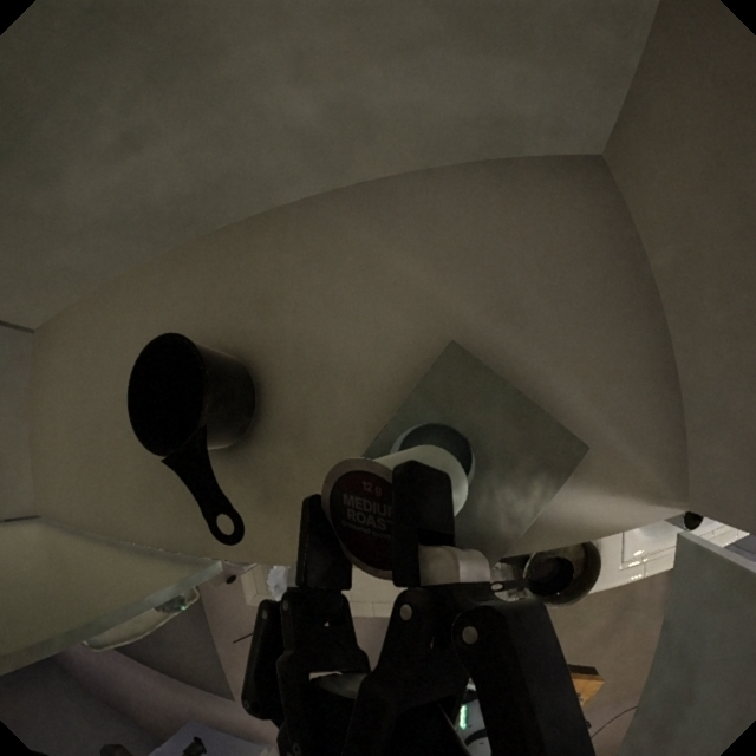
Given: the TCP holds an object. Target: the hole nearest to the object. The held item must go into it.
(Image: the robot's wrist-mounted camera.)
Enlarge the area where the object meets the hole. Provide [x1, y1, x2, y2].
[340, 390, 520, 570]
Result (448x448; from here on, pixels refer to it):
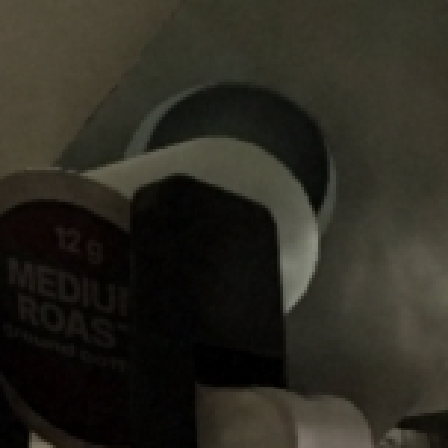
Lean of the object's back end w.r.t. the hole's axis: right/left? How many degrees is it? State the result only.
Left, 25.4°
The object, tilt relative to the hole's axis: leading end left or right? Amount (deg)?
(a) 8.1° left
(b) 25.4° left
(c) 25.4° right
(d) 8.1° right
c
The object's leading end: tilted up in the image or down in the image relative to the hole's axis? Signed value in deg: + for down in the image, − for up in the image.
-11.1
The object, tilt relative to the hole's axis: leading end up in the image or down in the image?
Up
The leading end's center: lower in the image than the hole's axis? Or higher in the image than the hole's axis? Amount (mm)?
Lower, 6 mm
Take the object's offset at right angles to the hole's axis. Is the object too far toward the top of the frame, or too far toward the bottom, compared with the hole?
Too far toward the bottom
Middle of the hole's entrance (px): (226, 187)
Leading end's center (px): (230, 228)
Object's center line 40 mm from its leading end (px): (94, 316)
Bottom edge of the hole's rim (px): (225, 292)
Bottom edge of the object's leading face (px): (237, 316)
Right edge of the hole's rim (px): (336, 187)
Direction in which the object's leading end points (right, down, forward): [0.61, -0.10, 0.79]
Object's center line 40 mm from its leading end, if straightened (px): (210, 277)
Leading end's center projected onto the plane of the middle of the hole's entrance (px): (233, 220)
